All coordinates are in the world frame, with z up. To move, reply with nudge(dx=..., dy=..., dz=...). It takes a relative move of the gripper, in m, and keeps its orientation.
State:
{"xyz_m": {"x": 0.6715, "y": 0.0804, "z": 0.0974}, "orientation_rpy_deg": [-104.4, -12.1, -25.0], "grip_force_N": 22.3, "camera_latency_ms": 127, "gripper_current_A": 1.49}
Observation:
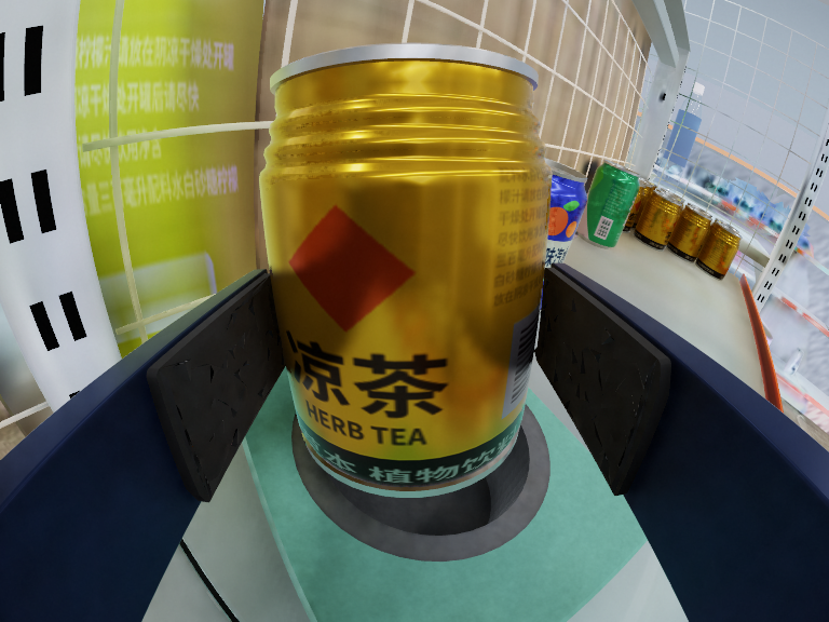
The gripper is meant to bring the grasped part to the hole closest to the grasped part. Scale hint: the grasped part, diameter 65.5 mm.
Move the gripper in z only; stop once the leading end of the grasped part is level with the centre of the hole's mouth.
nudge(dx=0.0000, dy=0.0000, dz=-0.0095)
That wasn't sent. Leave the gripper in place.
nudge(dx=0.0000, dy=0.0000, dz=0.0000)
